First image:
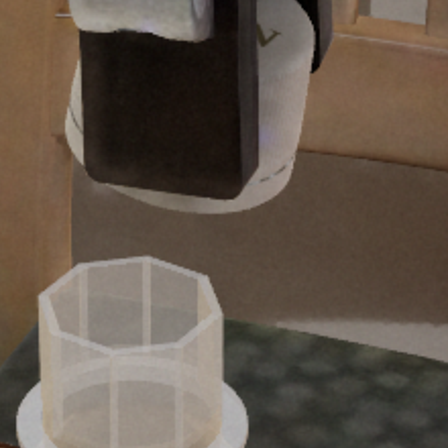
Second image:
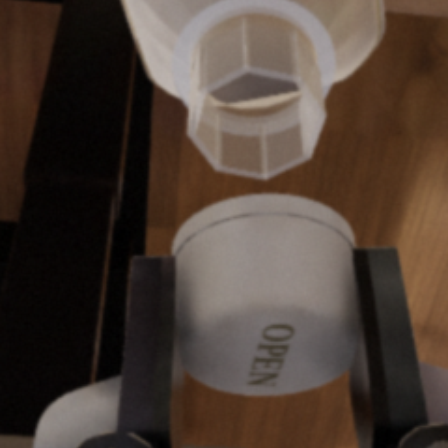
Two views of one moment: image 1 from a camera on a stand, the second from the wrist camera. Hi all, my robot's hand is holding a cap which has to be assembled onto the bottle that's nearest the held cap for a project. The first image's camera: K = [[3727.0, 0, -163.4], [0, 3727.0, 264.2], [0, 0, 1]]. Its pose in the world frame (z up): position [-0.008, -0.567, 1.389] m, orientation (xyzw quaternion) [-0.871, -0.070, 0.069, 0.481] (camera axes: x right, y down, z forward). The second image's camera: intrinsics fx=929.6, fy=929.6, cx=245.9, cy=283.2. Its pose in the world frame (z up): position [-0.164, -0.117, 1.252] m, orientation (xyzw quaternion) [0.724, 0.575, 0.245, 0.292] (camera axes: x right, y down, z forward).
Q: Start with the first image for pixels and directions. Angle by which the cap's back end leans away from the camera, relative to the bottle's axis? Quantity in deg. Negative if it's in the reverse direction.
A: -3
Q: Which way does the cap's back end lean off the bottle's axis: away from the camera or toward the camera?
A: Toward
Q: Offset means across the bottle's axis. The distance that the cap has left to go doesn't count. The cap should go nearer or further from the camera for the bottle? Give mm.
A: Further, 1.7 mm.
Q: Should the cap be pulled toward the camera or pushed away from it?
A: pushed
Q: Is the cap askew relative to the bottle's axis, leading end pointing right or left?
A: Left
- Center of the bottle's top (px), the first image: (129, 305)
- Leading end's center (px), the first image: (178, 146)
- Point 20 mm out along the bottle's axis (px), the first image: (128, 180)
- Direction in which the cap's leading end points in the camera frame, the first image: [-0.13, 0.81, 0.58]
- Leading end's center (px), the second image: (263, 249)
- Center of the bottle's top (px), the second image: (255, 125)
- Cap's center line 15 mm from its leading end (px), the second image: (267, 324)
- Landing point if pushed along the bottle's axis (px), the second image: (259, 156)
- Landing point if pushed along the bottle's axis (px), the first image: (179, 311)
